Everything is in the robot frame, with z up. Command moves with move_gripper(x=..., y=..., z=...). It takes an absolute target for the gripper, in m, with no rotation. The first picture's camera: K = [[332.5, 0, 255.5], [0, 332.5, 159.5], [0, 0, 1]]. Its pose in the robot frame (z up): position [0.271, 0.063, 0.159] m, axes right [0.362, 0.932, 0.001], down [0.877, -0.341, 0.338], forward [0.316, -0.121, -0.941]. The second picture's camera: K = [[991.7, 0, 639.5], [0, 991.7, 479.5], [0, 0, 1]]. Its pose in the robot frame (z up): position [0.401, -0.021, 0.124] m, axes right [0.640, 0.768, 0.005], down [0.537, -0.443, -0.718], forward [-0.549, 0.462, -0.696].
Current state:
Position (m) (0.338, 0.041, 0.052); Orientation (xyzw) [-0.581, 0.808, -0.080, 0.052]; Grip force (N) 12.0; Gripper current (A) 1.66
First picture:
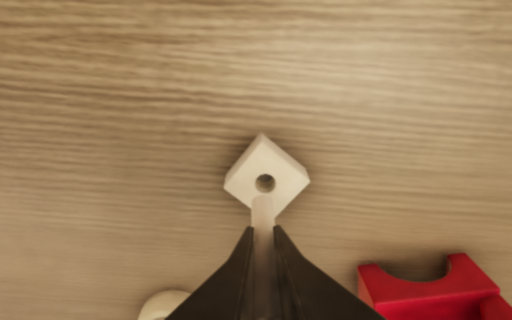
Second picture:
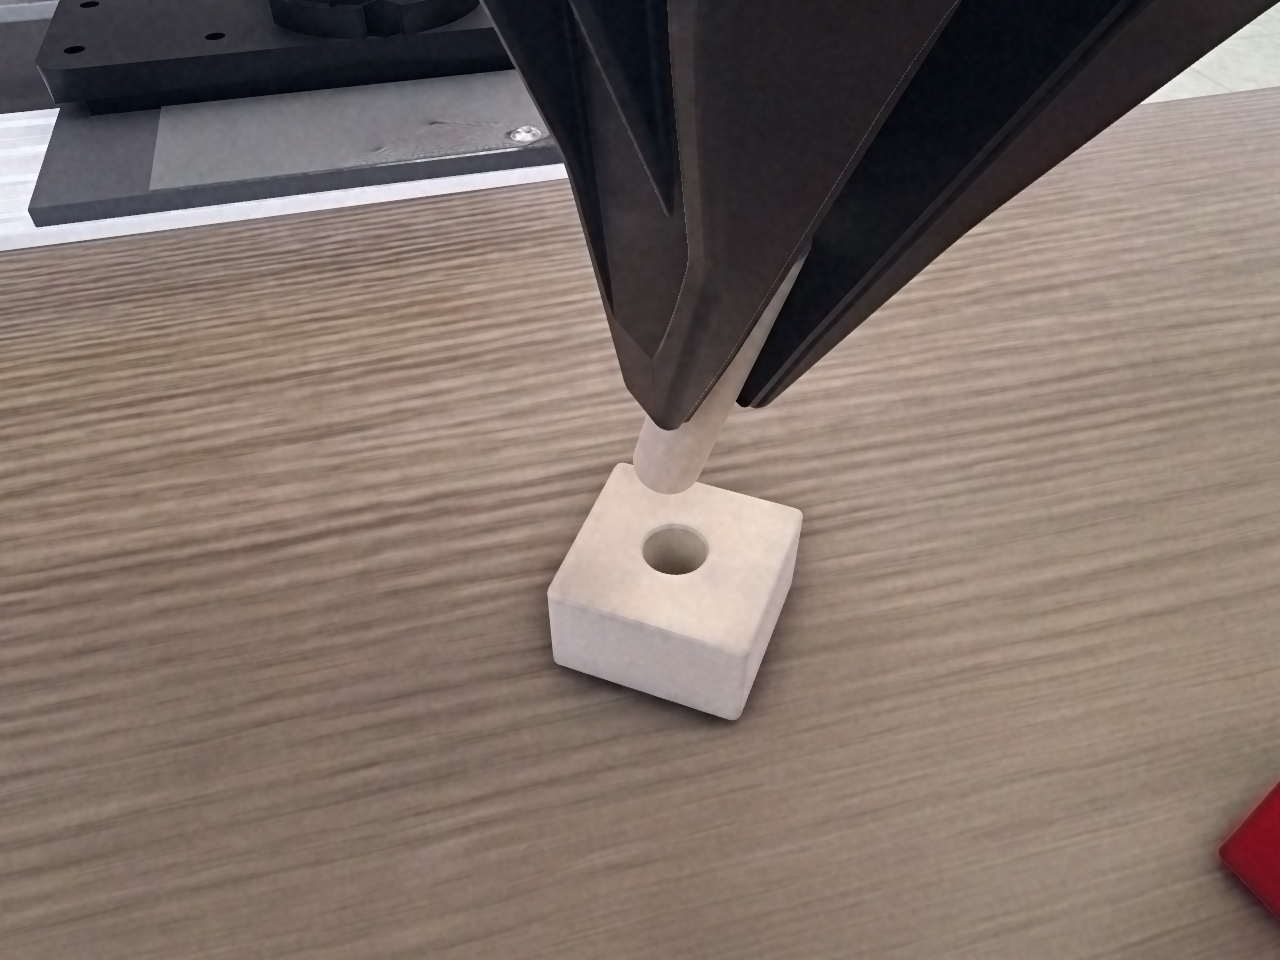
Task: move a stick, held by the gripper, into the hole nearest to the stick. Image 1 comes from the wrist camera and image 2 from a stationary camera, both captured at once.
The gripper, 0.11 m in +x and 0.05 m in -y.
move_gripper(x=0.448, y=-0.009, z=0.052)
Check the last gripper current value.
1.66 A
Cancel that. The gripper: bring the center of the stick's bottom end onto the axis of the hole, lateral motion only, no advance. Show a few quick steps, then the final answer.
Now at (0.338, 0.041, 0.052)
Move by (0.000, 0.002, 0.000)
x: 0.338 + 0.000 = 0.338
y: 0.041 + 0.002 = 0.043
z: 0.052 + 0.000 = 0.052
Answer: move_gripper(x=0.338, y=0.043, z=0.052)
